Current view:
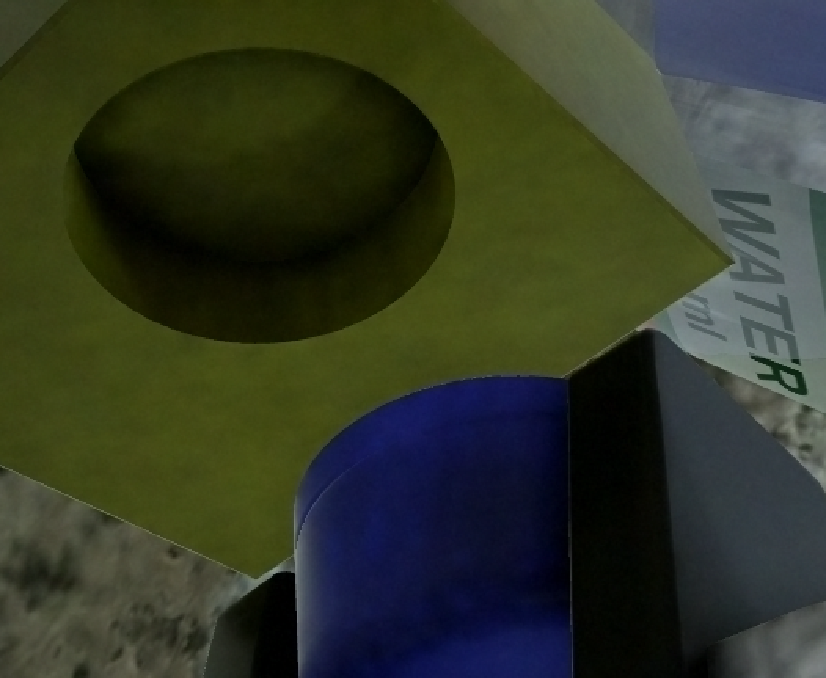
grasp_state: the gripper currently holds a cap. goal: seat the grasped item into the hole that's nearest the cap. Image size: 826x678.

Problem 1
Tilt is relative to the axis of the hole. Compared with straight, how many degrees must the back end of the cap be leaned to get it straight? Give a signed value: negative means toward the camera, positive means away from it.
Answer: +2°
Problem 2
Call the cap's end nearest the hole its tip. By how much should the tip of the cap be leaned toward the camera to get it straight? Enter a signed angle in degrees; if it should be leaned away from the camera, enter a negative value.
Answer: 2°
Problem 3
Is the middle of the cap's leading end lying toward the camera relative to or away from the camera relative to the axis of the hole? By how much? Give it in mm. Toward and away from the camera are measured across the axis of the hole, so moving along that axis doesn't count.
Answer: 10 mm away
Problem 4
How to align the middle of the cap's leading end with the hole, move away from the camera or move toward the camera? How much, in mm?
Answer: 10 mm toward
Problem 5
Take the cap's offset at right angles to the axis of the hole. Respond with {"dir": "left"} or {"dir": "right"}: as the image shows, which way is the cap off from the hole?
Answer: {"dir": "right"}
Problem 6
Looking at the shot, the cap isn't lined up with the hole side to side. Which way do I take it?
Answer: Left
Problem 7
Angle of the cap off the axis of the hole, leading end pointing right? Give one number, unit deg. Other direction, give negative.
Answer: 3
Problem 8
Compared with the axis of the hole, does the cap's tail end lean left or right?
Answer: Left
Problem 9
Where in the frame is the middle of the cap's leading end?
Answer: (494, 507)
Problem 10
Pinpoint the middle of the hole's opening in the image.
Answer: (263, 210)
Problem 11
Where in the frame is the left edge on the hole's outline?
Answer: (66, 236)
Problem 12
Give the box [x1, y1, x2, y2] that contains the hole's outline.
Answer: [62, 47, 454, 343]
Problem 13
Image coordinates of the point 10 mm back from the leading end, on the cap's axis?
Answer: (509, 617)
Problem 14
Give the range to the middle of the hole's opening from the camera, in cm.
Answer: 11.5 cm
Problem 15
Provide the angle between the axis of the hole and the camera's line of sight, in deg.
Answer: 41
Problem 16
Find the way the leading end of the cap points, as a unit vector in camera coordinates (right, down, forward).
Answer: [-0.09, -0.71, 0.70]
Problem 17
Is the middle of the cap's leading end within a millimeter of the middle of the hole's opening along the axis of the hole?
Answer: No
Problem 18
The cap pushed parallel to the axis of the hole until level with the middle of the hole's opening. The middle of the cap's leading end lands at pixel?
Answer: (447, 273)
